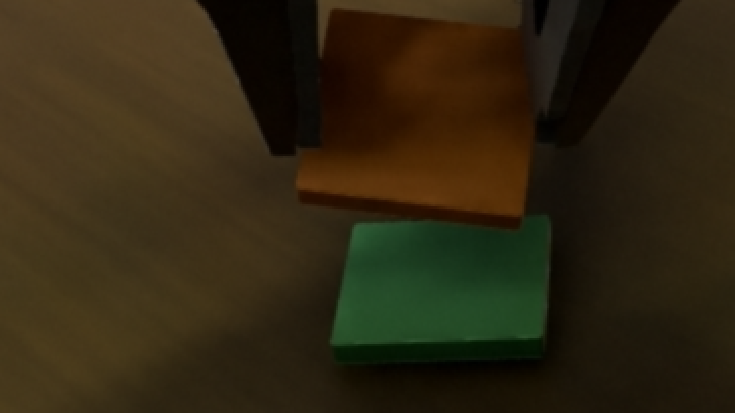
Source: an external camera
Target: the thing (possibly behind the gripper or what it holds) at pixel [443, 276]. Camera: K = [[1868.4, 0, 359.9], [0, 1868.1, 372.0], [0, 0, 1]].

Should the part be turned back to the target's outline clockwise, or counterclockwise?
counterclockwise
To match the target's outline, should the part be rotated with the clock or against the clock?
against
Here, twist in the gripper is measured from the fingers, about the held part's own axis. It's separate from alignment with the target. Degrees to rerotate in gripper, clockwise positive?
-11.7°
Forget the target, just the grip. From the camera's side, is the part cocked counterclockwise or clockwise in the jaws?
clockwise
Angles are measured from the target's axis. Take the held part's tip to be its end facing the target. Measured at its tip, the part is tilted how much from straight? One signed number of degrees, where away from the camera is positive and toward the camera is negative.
+24.5°
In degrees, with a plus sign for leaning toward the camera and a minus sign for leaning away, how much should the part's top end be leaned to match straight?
-24.5°
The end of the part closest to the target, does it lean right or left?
It leans left.
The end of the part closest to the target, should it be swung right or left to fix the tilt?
It should be swung right.
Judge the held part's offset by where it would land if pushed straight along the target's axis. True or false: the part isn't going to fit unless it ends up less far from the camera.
False
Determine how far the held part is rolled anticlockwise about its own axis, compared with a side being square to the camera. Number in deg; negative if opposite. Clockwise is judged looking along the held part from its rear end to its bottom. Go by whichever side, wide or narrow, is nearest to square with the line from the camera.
-6.0
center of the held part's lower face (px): (423, 125)
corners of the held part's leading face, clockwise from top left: (331, 24), (545, 49), (521, 232), (295, 204)
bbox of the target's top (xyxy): [328, 213, 550, 344]
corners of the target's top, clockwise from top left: (353, 222), (550, 213), (543, 336), (328, 344)
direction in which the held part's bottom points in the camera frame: [0.01, 0.46, 0.89]
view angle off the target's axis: 54.5°
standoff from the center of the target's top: 23.1 mm
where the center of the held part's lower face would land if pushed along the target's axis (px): (444, 291)
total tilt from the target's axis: 25.1°
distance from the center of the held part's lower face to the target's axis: 3.0 mm
